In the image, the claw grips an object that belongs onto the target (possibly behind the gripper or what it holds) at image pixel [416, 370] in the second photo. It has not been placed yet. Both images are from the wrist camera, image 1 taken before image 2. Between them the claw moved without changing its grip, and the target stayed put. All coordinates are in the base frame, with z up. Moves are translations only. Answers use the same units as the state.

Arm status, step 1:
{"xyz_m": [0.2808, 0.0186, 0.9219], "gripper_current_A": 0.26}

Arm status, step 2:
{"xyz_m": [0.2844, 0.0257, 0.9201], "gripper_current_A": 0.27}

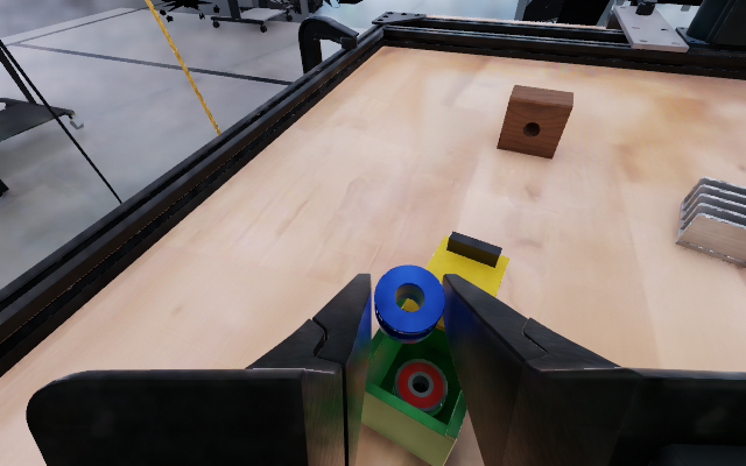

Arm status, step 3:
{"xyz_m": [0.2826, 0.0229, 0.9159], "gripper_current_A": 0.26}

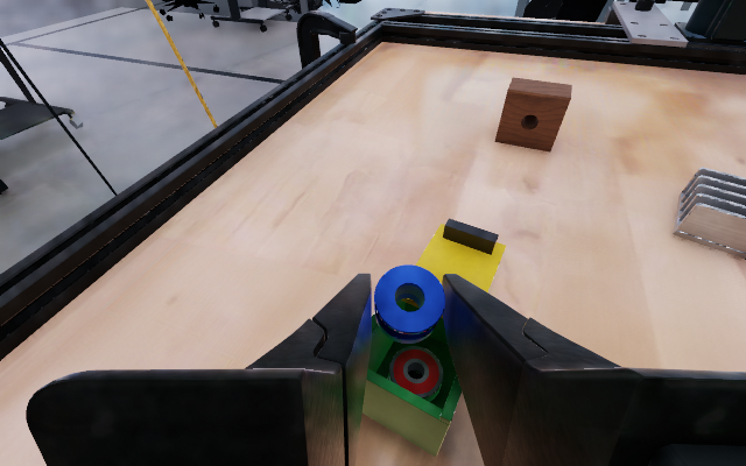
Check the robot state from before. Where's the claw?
[0.2826, 0.0229, 0.9159]
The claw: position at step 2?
[0.2844, 0.0257, 0.9201]
